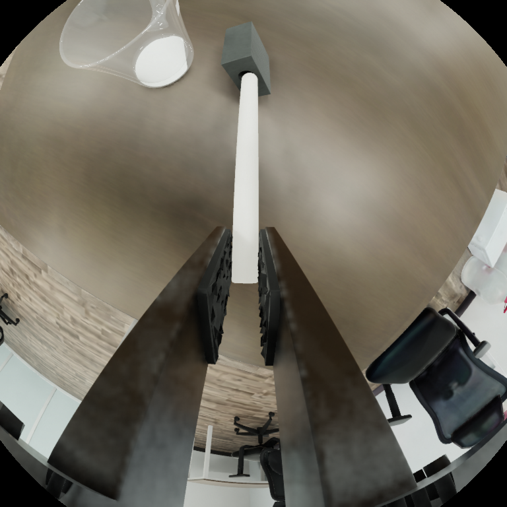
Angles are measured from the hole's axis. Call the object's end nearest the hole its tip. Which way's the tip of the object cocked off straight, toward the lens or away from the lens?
Away
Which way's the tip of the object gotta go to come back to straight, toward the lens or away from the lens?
Toward
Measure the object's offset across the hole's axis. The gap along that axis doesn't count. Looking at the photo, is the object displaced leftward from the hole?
No
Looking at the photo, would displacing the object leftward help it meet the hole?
Yes
